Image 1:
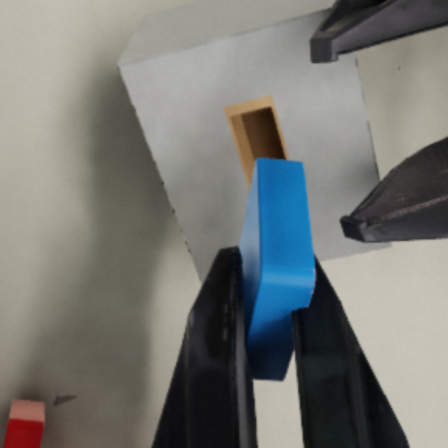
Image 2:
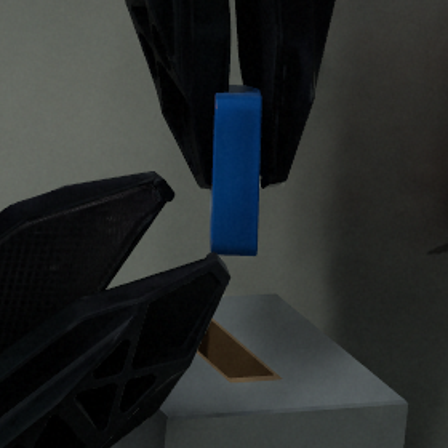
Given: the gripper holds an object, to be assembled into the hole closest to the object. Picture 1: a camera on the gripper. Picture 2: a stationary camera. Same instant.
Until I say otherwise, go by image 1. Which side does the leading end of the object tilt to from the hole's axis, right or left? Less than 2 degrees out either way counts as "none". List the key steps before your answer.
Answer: Leading end at (267, 212)
30 mm back along its center line: (272, 327)
If it were straight, that would be at (269, 302)
The difference has a component of 2.9 px right
At about 5.64 px/mm, that's 2.9 / 5.64 = 0.5 mm
Its back end leans asin(0.5 / 30) = 1° that way, so its leading end points left
Answer: none

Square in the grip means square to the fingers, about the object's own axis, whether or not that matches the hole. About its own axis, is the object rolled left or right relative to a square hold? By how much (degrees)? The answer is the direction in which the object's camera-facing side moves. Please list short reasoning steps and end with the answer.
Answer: Across its leading end, its midline runs from (245, 210) to (288, 214)
Square in the fingers, that would run from (245, 214) to (289, 210)
So it's rolled about 14° right
Answer: Right, 14 degrees

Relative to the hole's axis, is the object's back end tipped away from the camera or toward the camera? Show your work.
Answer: If it were straight, the object would be seen about 31° from end-on
It's seen about 44° from end-on
Its back end leans 44 - 31 = 13° away from the camera, so its leading end points toward the camera
Answer: Away

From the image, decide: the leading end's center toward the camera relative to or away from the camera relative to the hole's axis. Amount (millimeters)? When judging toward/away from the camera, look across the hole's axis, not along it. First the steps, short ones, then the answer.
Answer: Image 1: leading end at (267, 212), hole at (268, 171)
Image 2: leading end at (232, 248), hole at (219, 348)
Let g be the gap along the axis, d the offset away from image 1's camera, and s the offset to the right in image 1
s ≈ -0.3 mm
In image 1 it looks 8.6 mm out along the axis: 0.47 g + 0.88 d = 8.6
In image 2 it looks 20.5 mm out along the axis: 0.94 g + 0.33 d - 0.07 s = 20.5
Solving: g = 22.6 mm, d = -2.3 mm
Answer: Toward, 2.3 mm

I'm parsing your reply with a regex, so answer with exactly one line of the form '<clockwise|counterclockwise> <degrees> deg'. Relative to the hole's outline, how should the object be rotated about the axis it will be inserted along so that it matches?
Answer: counterclockwise 23 deg

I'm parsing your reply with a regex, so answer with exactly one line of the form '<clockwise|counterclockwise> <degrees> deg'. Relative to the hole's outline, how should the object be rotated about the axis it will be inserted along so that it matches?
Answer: counterclockwise 23 deg

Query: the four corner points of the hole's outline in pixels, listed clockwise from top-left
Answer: (229, 116), (271, 106), (302, 222), (264, 230)

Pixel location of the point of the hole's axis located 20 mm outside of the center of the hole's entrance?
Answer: (269, 214)

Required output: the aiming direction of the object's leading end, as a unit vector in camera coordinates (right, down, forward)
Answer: [-0.01, -0.69, 0.73]

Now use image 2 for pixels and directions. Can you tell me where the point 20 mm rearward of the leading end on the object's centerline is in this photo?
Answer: (235, 149)

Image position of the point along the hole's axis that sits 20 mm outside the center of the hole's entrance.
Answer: (228, 256)

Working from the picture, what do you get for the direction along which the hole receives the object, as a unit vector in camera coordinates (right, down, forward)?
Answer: [-0.08, 0.95, 0.31]

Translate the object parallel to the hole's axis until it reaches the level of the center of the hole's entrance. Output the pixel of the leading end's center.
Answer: (223, 352)

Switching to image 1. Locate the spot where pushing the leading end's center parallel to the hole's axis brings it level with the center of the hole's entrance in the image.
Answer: (266, 163)

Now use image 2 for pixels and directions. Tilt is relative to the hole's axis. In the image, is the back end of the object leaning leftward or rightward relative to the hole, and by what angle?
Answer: Leftward, 3°

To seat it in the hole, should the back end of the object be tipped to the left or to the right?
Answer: right

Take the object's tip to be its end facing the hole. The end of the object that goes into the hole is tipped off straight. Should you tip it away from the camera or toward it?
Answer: away
